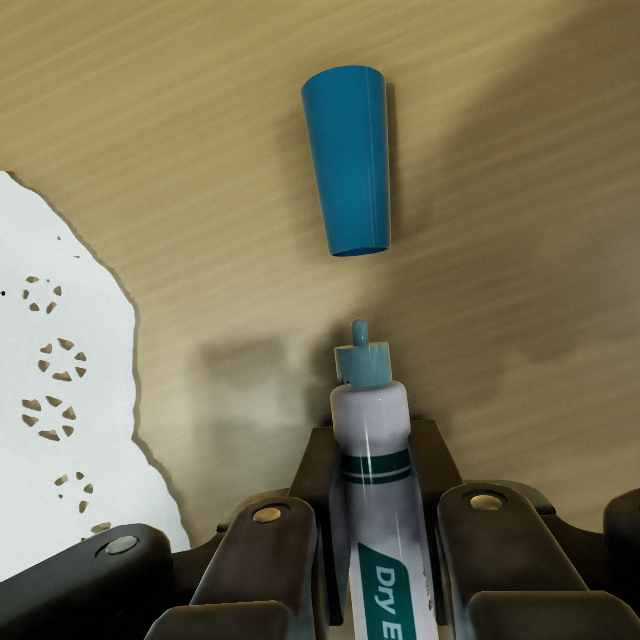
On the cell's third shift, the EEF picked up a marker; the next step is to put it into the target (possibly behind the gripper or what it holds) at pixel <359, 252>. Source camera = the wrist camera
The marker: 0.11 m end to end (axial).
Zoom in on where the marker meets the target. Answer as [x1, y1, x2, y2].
[160, 190, 550, 580]
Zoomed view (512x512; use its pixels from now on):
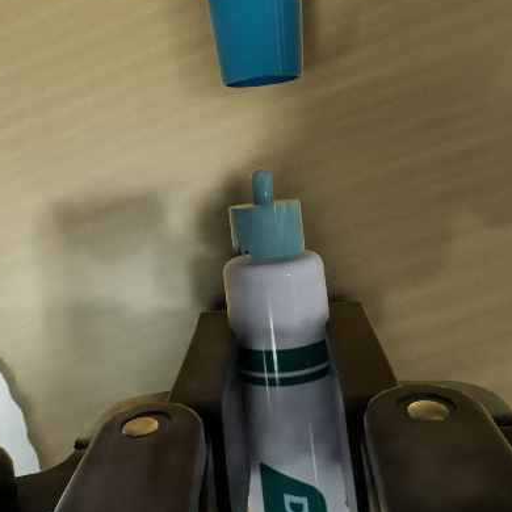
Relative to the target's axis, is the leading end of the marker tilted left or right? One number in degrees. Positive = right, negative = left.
-1
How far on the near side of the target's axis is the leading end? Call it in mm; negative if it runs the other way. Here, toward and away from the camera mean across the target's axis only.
-2.0
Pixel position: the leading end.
[259, 169]
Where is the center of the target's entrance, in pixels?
[262, 81]
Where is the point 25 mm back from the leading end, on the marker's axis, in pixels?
[277, 319]
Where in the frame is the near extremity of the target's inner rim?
[262, 76]
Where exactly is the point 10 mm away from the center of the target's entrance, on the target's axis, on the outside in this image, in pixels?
[269, 143]
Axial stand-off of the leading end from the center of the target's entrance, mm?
14.0 mm
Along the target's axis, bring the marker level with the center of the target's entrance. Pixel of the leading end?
[250, 84]
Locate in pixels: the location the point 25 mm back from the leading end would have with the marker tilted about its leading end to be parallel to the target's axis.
[275, 319]
